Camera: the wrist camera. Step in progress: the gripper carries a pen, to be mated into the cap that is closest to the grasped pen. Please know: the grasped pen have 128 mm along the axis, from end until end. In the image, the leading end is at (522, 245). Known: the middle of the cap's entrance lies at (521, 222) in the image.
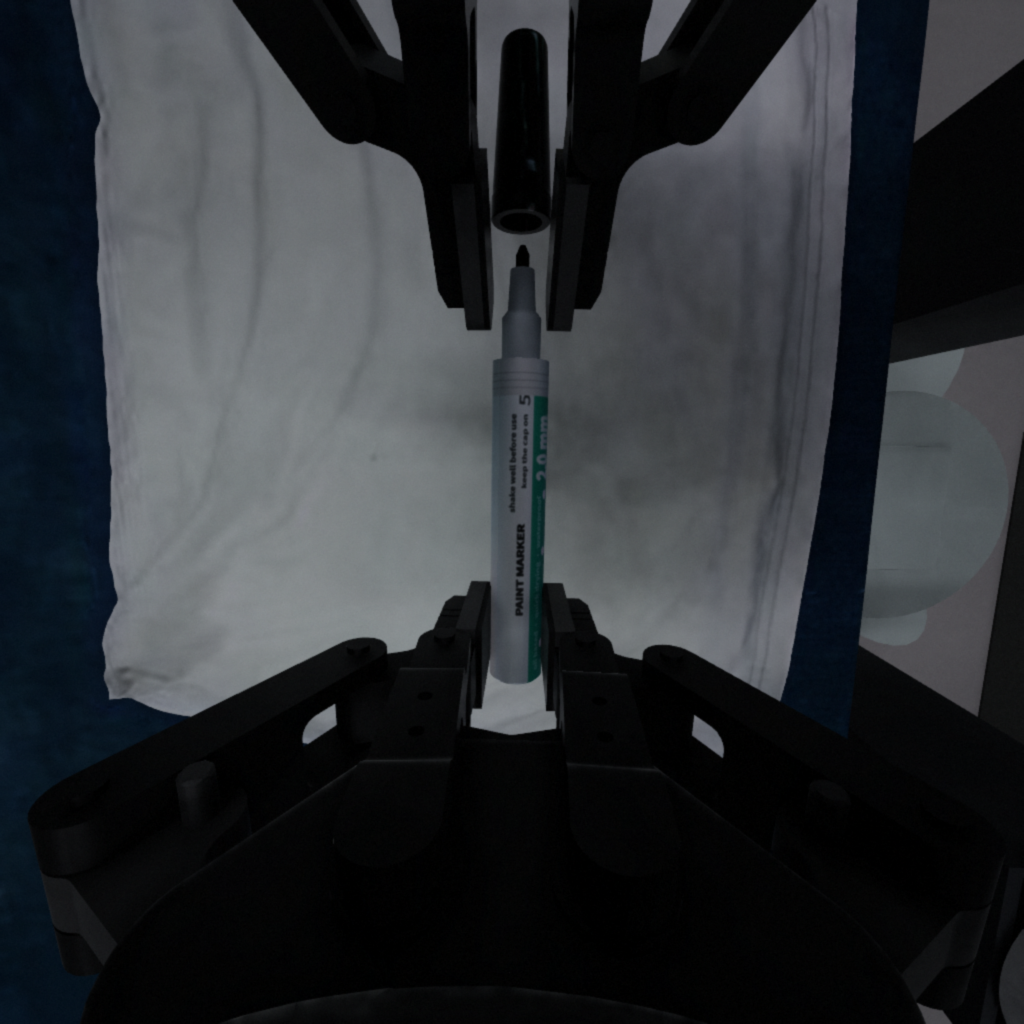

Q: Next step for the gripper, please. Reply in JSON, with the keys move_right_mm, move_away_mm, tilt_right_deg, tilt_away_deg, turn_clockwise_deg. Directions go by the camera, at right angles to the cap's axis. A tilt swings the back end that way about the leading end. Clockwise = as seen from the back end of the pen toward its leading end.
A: {"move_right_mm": -0.7, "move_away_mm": -1.7, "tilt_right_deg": 0, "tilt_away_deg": 0, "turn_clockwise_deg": 0}
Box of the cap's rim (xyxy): [500, 212, 541, 231]
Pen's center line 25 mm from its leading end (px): (521, 338)
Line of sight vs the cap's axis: 67°
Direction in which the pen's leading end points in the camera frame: [0.02, -0.99, -0.15]
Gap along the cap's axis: 5.3 mm
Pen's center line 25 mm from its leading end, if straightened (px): (521, 338)
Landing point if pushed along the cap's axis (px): (523, 225)
